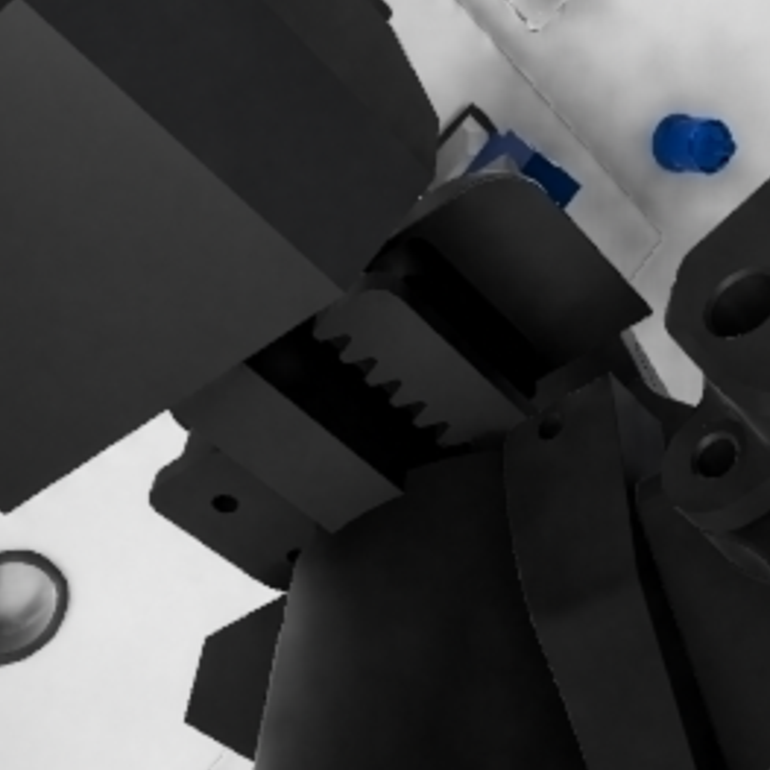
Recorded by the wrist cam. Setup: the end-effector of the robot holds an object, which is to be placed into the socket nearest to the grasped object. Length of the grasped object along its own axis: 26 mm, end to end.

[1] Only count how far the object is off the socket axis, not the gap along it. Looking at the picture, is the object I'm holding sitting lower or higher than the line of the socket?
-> lower
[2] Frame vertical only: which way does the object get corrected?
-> Toward the top
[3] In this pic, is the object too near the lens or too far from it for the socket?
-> Too far
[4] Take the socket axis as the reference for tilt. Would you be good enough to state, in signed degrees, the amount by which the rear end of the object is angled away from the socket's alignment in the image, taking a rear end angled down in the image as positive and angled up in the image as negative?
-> +14°
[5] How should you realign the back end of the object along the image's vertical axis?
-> Tilt it up
